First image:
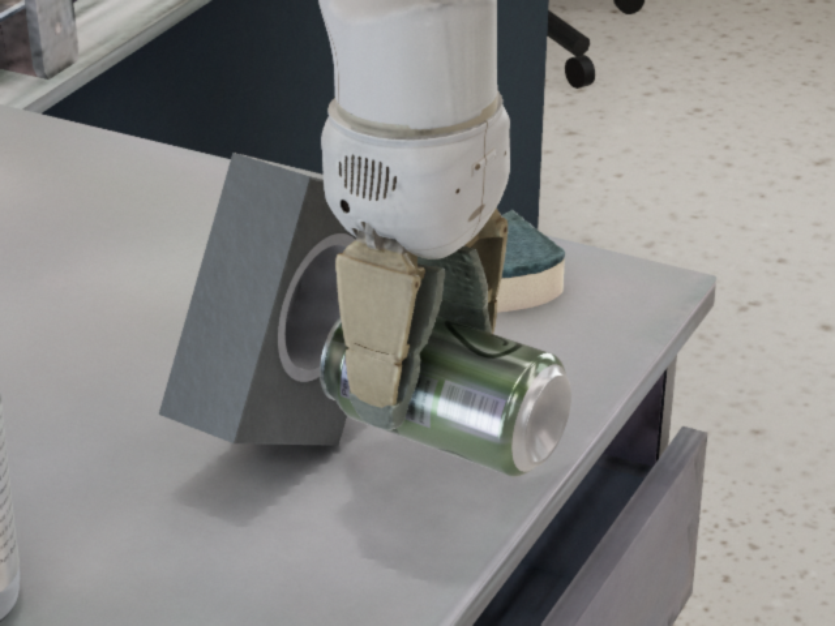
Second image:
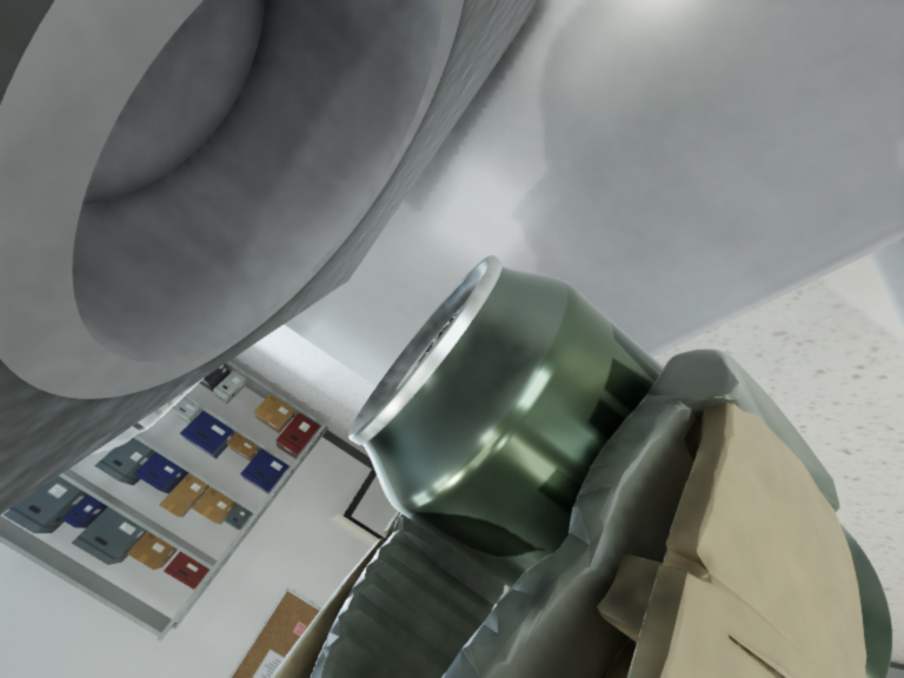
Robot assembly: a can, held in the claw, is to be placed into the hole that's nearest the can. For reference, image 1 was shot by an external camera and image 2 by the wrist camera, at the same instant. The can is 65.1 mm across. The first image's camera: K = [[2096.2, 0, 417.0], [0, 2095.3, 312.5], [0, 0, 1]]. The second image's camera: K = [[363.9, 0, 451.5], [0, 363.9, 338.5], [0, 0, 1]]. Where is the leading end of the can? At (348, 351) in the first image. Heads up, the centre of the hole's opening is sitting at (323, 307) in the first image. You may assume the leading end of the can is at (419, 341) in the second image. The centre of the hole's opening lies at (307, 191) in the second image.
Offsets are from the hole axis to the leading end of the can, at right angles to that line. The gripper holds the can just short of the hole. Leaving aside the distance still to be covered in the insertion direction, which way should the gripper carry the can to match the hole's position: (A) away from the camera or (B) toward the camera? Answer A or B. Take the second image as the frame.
B

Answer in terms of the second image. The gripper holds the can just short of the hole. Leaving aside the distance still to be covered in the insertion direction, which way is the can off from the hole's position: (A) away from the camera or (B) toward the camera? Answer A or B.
A
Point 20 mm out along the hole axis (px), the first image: (354, 318)
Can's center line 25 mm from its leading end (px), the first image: (387, 365)
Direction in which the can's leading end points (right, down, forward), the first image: [-0.84, -0.28, 0.46]
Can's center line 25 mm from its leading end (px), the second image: (497, 403)
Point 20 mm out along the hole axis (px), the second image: (403, 269)
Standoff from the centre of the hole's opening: 32.0 mm
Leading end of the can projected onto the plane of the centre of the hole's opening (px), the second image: (307, 254)
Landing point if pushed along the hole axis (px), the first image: (298, 334)
